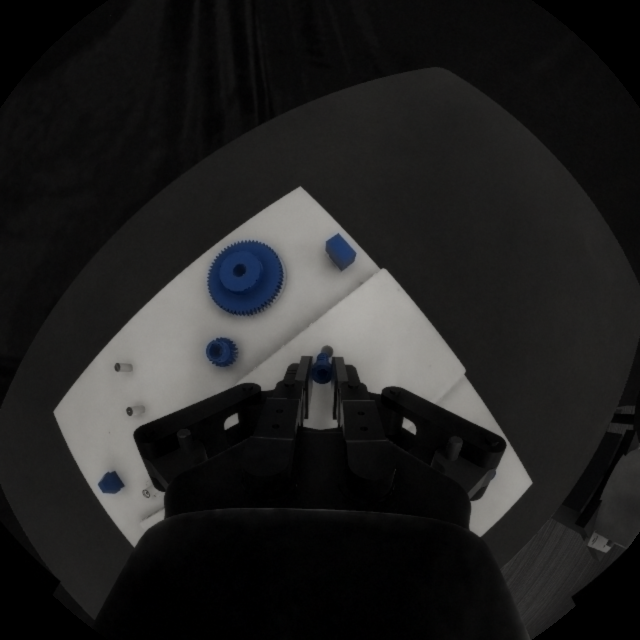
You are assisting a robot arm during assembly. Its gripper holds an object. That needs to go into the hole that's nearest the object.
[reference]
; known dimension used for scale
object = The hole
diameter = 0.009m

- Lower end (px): (322, 358)
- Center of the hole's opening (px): (326, 351)
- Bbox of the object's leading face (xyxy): [316, 352, 328, 363]
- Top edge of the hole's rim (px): (326, 345)
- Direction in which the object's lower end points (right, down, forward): [0.03, -0.21, 0.98]
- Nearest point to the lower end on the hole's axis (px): (327, 351)
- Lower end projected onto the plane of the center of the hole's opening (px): (322, 358)
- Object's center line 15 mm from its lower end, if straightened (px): (322, 357)

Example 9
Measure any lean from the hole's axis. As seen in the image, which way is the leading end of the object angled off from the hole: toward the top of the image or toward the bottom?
top

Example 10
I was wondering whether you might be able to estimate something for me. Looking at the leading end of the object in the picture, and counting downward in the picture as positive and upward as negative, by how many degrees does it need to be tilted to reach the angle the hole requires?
+22.3°

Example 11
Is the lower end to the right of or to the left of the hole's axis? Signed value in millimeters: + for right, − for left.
-3.1

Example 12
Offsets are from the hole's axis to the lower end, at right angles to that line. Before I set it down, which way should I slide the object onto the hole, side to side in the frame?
Right

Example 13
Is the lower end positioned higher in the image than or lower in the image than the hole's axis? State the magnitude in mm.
4.6 mm lower

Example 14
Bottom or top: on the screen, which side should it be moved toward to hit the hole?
top
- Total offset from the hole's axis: 5.6 mm
